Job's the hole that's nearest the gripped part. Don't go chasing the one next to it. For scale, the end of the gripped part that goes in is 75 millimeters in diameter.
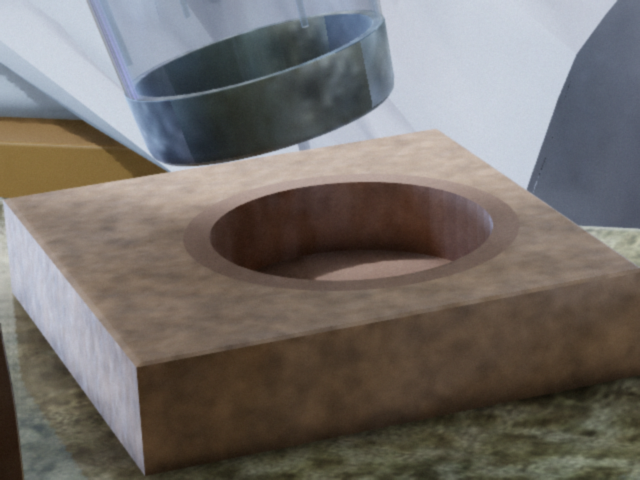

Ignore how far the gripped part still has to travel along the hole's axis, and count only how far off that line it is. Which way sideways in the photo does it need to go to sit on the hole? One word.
right

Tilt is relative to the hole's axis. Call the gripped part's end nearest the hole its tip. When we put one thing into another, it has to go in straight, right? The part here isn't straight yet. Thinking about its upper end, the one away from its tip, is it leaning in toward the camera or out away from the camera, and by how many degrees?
Out away from the camera, 4 degrees.

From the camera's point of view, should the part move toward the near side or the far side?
Toward the near side.

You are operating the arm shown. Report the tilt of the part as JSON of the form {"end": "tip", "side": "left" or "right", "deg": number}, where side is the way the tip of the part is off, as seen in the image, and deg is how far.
{"end": "tip", "side": "right", "deg": 13}
